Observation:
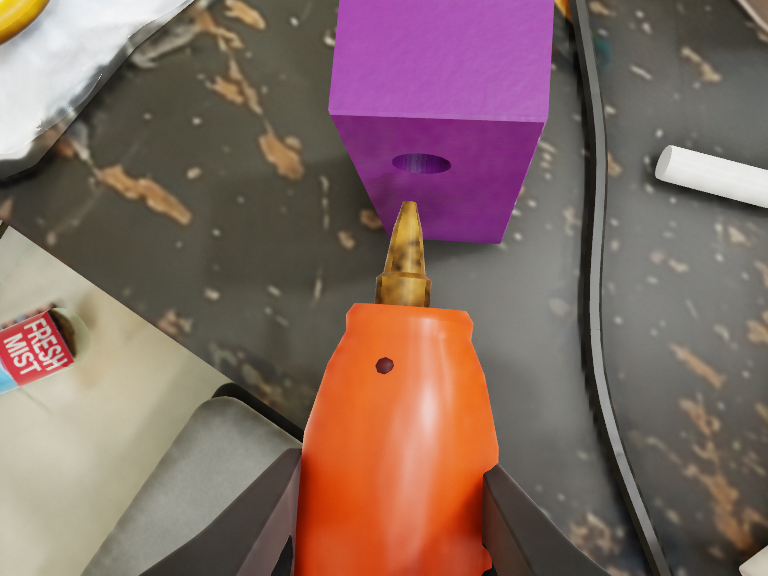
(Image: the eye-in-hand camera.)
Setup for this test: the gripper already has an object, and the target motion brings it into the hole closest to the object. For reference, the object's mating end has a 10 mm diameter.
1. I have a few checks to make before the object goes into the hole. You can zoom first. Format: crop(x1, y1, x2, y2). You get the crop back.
crop(240, 110, 620, 490)
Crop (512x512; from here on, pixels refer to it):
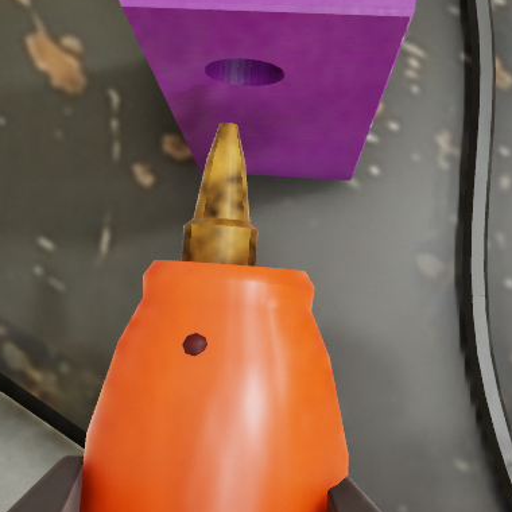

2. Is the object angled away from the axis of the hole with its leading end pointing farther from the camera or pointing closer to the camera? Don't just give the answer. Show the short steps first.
If it were straight, the object would be seen about 75° from end-on
It's seen about 79° from end-on
Its rear end leans 79 - 75 = 4° farther from the camera, so its leading end points closer to the camera
Answer: closer

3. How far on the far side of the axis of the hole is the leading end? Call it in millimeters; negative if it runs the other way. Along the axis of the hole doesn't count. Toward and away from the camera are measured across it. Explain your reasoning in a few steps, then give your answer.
Leading end at (228, 124), hole at (244, 72)
Gap along the axis ≈ 8.7 mm
Pushed straight in, it lands at (233, 62)
Its miss has a component of 9.3 px closer to the camera
Scale that way ≈ 2.46 px/mm
Offset = 9.3 / 2.46 = 3.8 mm
Answer: -3.8
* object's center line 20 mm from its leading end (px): (217, 272)
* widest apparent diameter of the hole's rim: 81 px
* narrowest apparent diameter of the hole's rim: 27 px
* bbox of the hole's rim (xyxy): [204, 58, 284, 86]
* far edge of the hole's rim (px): (243, 85)
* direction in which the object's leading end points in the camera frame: [0.08, -1.00, 0.05]
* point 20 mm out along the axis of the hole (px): (233, 212)
